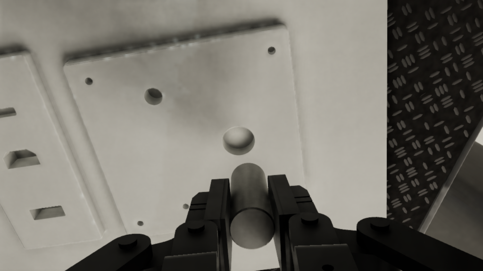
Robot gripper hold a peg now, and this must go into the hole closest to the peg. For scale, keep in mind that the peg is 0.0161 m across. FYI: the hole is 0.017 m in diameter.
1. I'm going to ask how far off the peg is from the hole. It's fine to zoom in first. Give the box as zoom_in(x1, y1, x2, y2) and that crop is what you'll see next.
zoom_in(160, 61, 370, 271)
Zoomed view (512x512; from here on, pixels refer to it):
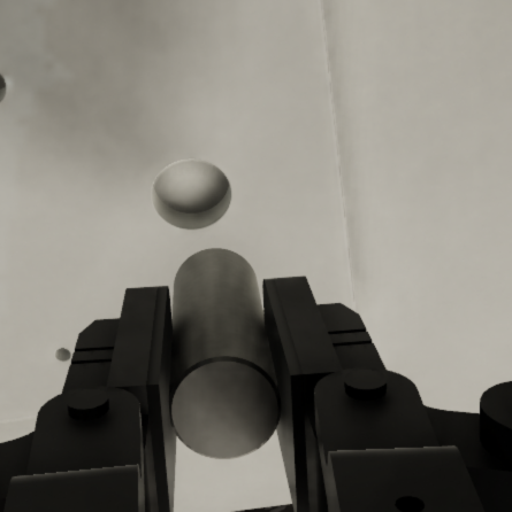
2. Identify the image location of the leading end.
(215, 287)
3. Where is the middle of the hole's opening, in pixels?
(191, 195)
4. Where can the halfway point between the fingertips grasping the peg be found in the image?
(220, 355)
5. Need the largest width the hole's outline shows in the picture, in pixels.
79
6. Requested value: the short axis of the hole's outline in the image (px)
69
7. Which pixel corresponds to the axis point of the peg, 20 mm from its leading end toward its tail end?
(218, 328)
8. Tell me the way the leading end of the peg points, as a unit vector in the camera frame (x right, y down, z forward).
[-0.01, -0.25, 0.97]
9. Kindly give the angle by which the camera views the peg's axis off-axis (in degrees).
21
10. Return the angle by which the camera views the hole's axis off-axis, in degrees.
28
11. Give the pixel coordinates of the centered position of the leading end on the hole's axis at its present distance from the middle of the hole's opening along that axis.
(191, 270)
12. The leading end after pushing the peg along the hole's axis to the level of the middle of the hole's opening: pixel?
(212, 209)
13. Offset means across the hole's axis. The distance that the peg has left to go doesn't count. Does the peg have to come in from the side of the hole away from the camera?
Yes
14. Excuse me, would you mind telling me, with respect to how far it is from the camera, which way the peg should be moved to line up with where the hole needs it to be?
Nearer the camera
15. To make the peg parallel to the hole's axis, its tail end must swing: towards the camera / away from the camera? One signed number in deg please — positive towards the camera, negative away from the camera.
-13
